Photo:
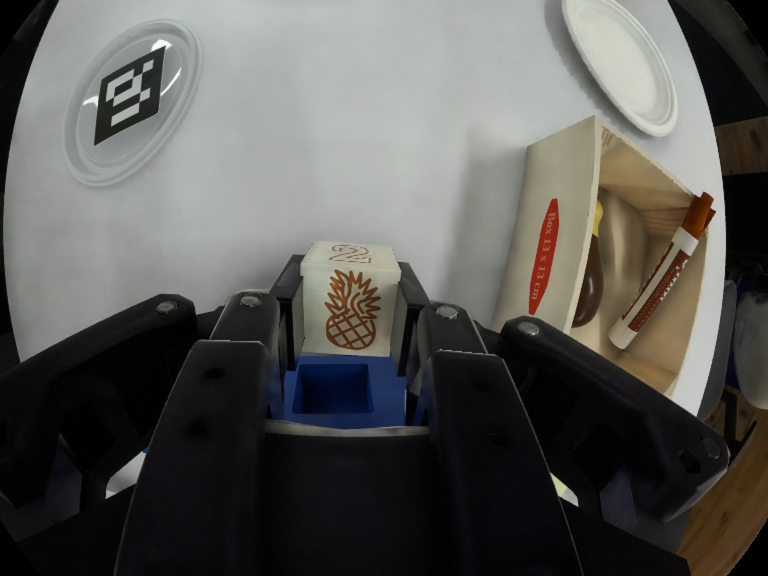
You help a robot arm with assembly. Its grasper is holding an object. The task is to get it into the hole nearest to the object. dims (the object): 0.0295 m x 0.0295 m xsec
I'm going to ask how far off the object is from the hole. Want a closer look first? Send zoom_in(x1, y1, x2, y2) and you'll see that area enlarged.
zoom_in(220, 150, 510, 440)
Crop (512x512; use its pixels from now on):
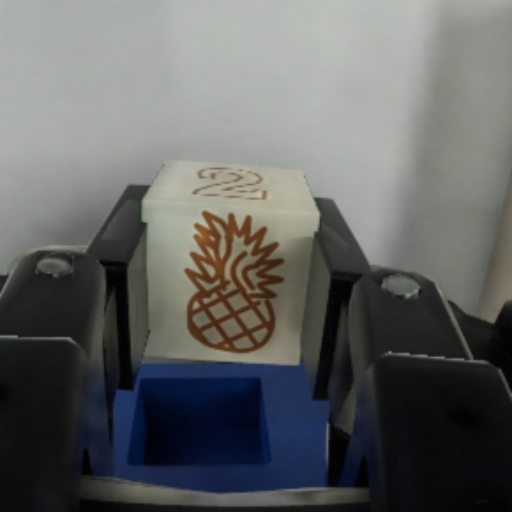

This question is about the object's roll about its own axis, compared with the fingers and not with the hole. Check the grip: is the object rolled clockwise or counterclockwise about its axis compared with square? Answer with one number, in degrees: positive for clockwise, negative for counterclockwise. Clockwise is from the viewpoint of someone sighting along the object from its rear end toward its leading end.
+1

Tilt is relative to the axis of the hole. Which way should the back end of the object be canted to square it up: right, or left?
It should be canted left.

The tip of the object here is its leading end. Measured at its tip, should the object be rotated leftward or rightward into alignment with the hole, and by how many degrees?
Rightward, 4°

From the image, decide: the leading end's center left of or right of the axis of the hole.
Right

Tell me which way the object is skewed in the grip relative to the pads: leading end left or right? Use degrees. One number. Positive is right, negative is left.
0

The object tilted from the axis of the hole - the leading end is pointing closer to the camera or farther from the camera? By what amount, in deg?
Closer, 2 degrees
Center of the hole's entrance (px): [199, 417]
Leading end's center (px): [222, 322]
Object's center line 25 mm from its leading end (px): [231, 205]
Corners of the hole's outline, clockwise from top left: [140, 378], [260, 376], [272, 463], [126, 465]
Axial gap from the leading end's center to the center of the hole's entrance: 25.4 mm
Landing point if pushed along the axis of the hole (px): [225, 416]
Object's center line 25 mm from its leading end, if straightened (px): [222, 206]
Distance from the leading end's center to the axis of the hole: 5.9 mm
